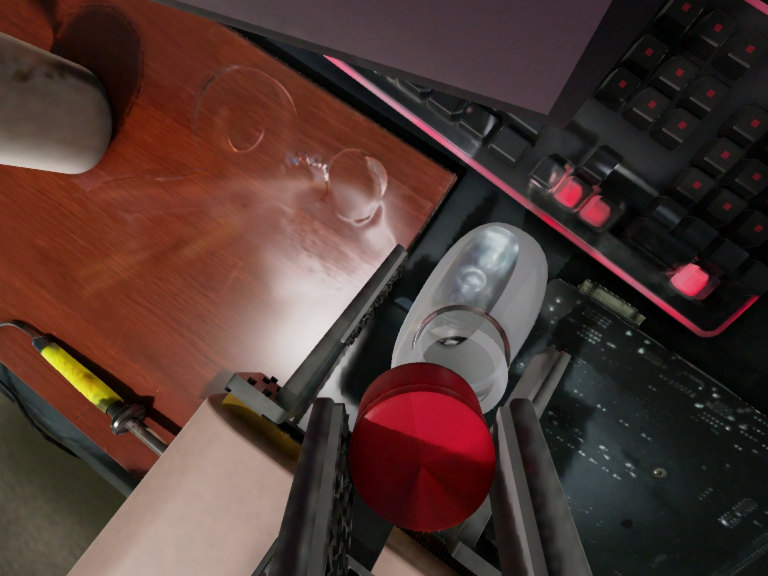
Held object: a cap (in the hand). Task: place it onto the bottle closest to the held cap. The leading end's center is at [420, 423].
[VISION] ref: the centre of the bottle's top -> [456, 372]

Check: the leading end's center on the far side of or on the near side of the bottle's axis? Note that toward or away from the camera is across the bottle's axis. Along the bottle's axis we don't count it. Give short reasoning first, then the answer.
Leading end at [420, 423], bottle at [456, 372]
Gap along the axis ≈ 8.4 mm
Pushed straight on, it lands at [424, 408]
Its miss has a component of 43.6 px to the far side
Scale that way ≈ 3.66 px/mm
Offset = 43.6 / 3.66 = 11.9 mm
Final answer: Far side

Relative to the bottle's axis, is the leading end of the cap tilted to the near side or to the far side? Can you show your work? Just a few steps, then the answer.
If it were straight, the cap would be seen about 27° from end-on
It's seen about 25° from end-on
Its tail end leans 27 - 25 = 2° to the near side, so its leading end points to the far side
Final answer: Far side

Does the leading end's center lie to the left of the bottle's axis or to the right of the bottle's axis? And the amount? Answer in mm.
Left, 5.6 mm

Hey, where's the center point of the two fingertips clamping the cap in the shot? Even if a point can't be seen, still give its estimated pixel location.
[420, 434]

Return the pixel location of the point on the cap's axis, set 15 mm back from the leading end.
[421, 456]

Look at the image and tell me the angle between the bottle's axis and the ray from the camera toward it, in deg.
20°

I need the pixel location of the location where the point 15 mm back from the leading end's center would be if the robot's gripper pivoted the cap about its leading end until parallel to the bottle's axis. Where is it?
[409, 456]
